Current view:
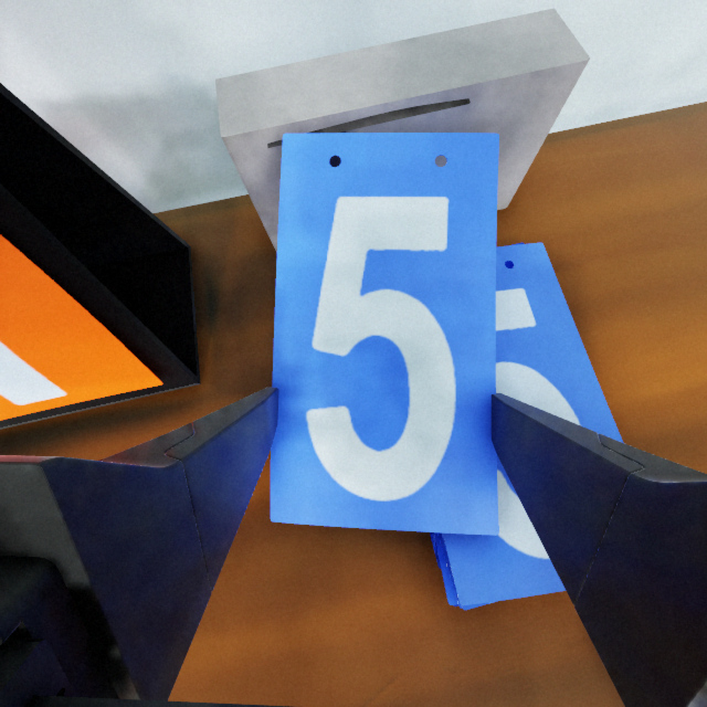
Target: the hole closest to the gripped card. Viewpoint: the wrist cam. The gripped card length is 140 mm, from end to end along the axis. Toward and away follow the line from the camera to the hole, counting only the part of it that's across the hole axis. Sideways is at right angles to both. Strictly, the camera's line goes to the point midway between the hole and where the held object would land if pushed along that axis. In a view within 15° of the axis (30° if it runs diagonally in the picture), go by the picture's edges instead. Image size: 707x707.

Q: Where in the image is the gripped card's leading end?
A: (388, 130)
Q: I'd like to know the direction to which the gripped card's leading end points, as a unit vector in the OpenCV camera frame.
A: [0.02, -1.00, 0.05]
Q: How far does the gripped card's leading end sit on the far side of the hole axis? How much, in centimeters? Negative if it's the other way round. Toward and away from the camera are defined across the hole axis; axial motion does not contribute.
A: -0.3
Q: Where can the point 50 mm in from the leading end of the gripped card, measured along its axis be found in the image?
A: (386, 266)
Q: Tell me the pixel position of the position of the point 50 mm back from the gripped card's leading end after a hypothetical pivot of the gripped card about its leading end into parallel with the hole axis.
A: (427, 243)
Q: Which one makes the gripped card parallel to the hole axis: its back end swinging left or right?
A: right
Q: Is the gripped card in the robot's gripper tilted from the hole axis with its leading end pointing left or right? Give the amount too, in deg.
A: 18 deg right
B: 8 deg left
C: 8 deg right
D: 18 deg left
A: A
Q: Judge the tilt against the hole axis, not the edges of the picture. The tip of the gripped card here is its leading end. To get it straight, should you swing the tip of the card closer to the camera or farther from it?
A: farther
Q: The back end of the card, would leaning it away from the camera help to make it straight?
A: No
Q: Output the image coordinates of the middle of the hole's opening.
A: (368, 121)
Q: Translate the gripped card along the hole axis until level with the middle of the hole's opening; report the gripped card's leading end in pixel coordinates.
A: (379, 106)
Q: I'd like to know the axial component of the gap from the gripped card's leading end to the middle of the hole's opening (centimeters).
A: 1.3 cm
